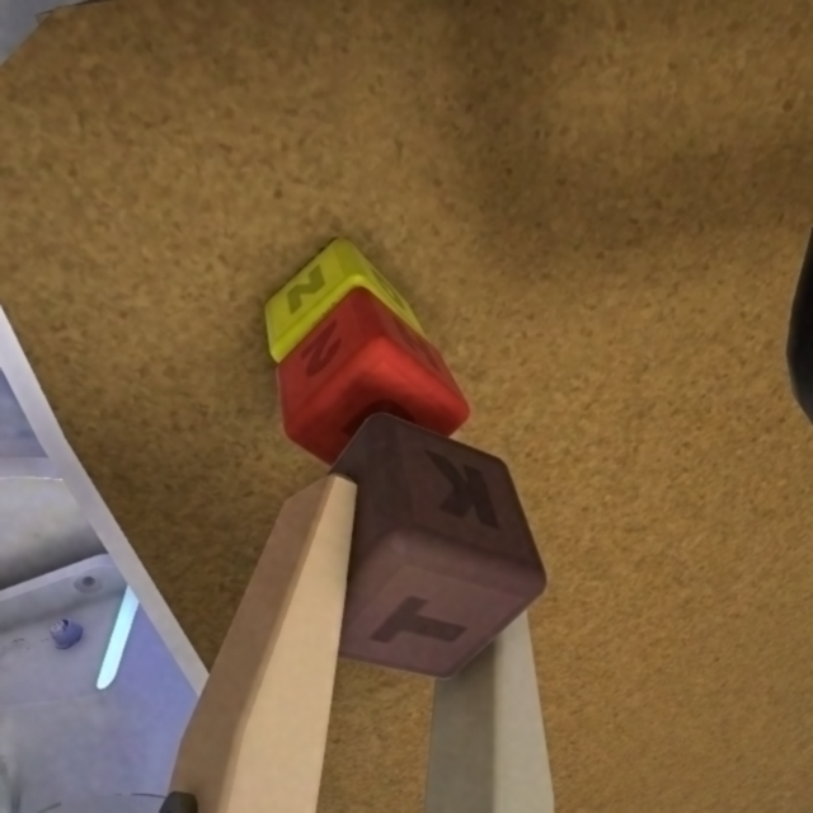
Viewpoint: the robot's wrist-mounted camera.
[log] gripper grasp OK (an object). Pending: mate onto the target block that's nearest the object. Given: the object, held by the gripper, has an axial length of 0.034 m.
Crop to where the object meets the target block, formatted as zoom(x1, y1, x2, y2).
zoom(180, 200, 590, 610)
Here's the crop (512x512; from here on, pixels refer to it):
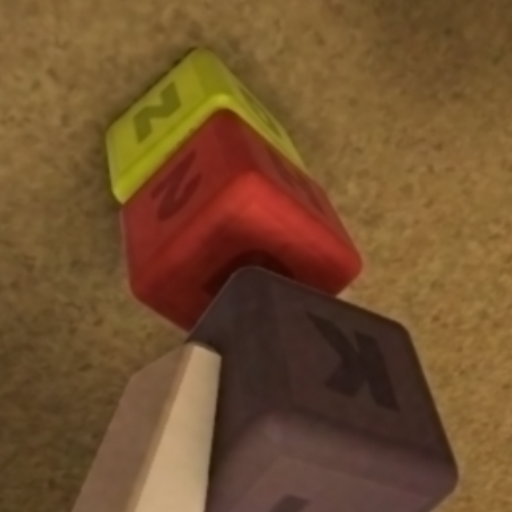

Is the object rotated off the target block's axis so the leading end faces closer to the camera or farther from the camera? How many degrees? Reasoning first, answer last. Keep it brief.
If it were straight, the object would be seen about 41° from end-on
It's seen about 46° from end-on
Its rear end leans 46 - 41 = 5° farther from the camera, so its leading end points closer to the camera
Final answer: Closer, 5°

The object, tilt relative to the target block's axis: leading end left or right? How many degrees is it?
Right, 6°

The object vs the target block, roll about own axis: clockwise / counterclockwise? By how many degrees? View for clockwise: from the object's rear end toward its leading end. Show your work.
Across its leading end, its midline runs from (190, 325) to (352, 381)
Matched to the target block, that would run from (207, 308) to (336, 396)
So it's rolled about 15° counterclockwise
Final answer: Counterclockwise, 15°

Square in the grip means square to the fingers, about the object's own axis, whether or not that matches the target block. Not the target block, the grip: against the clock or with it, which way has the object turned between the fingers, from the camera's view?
against

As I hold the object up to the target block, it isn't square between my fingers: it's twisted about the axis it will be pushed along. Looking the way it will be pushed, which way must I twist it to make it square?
Clockwise

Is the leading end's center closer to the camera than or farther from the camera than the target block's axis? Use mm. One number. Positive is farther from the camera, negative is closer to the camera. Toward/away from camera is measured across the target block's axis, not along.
+1.6

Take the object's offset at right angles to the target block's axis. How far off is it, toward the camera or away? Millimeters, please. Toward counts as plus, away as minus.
-1.6 mm

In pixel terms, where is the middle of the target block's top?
(252, 284)

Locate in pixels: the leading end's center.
(275, 355)

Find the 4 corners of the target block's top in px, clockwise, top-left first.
(130, 297), (253, 177), (367, 272), (251, 376)

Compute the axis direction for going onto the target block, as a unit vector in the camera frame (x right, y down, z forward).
[-0.22, -0.53, 0.82]

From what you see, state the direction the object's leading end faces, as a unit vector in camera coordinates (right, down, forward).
[-0.14, -0.63, 0.77]

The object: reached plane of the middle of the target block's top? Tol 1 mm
No

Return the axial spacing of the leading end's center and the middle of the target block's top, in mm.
19.6 mm

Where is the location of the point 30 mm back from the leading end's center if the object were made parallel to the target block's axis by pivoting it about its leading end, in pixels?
(321, 486)

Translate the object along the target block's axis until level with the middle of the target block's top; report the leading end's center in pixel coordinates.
(253, 291)
